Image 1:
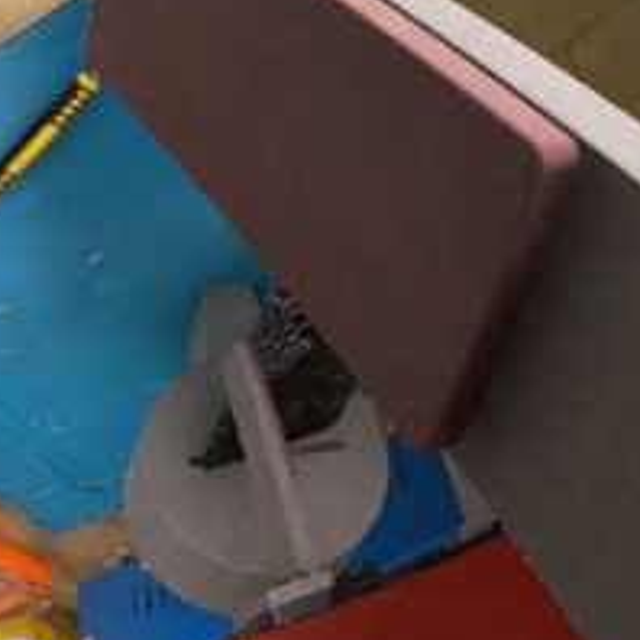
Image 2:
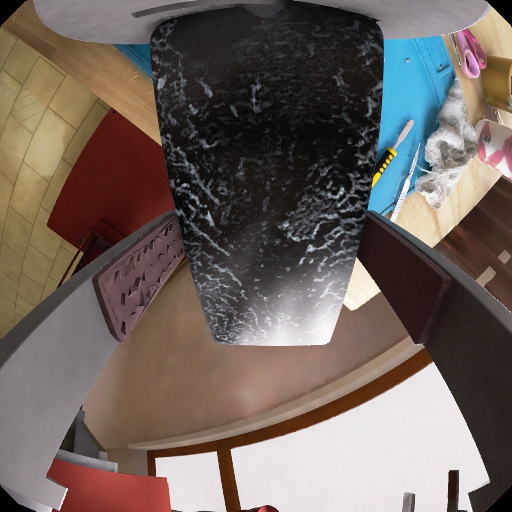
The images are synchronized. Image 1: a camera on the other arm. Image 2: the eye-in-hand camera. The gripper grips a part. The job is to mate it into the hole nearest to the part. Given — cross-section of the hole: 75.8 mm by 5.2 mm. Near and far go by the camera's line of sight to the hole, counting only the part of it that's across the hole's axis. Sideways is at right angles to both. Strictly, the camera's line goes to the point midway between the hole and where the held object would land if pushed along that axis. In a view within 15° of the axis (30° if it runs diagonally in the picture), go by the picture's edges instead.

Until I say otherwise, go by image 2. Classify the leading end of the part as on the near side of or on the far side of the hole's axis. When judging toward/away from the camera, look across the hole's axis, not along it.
far side

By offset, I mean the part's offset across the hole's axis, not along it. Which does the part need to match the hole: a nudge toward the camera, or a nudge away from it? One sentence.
It needs a nudge toward the camera.

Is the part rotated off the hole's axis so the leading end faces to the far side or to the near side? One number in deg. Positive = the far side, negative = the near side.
1

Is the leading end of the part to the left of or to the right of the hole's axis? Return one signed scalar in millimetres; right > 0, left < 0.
-0.2

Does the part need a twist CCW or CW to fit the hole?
It needs a 13° twist CW.

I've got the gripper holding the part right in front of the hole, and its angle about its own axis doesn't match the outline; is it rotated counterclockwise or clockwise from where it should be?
It's rotated 13° counterclockwise from where it should be.
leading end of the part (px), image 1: (267, 448)
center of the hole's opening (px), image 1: (268, 454)
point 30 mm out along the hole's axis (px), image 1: (287, 414)
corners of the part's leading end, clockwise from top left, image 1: (202, 467), (327, 425), (329, 429), (204, 471)
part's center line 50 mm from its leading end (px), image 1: (299, 382)
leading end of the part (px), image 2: (264, 6)
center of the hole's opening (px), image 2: (265, 1)
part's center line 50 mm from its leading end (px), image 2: (270, 152)
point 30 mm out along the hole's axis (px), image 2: (268, 89)
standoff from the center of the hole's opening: 1.1 mm
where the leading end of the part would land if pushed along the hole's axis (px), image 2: (264, 3)
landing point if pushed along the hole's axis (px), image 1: (267, 450)

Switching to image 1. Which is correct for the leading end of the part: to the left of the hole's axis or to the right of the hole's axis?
left

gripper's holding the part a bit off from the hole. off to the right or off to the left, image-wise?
to the left

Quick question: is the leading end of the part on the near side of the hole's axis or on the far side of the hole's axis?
far side
